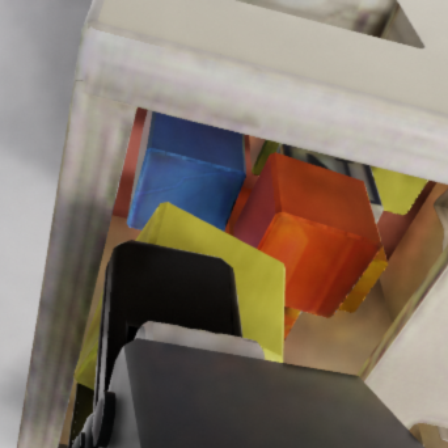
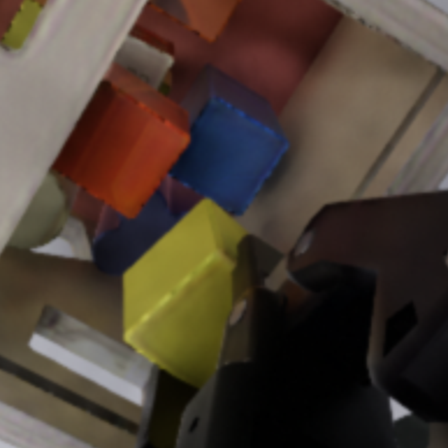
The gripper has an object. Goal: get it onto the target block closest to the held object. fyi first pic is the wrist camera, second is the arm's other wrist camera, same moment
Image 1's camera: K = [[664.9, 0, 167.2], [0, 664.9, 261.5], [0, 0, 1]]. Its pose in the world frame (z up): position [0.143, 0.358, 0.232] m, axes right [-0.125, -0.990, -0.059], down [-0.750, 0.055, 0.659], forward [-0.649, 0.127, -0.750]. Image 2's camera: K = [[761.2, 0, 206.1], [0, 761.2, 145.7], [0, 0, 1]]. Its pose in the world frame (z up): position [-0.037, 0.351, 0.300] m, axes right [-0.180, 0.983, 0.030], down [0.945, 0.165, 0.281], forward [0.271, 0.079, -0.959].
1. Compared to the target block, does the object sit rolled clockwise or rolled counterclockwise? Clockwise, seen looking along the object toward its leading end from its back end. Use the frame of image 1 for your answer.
Clockwise
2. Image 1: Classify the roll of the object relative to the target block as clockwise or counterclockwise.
Clockwise
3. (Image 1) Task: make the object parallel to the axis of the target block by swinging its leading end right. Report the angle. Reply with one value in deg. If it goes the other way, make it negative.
-5
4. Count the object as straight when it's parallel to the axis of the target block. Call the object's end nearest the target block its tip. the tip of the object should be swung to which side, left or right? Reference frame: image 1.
left
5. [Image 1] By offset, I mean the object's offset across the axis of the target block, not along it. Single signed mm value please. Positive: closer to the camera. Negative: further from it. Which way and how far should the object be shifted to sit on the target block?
-16.3
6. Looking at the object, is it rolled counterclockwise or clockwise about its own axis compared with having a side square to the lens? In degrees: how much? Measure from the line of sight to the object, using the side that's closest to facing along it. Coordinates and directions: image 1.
Clockwise, 21°
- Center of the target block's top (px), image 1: (184, 202)
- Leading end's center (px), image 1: (191, 276)
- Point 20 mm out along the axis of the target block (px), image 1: (181, 246)
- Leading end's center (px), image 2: (205, 271)
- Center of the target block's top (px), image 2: (226, 158)
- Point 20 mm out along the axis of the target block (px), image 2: (230, 178)
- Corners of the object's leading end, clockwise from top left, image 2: (120, 275), (207, 193), (288, 267), (204, 343)
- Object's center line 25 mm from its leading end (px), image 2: (217, 326)
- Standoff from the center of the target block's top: 49.7 mm
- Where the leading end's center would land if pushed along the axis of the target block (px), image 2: (201, 202)
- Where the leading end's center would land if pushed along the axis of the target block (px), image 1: (197, 154)
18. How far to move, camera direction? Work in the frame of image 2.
13.5 mm toward the camera.
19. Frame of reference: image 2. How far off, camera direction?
13.5 mm too far from the camera.
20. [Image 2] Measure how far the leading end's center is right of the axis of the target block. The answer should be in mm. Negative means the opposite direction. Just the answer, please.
-9.7
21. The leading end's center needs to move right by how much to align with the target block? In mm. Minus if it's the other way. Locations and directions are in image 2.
+9.7
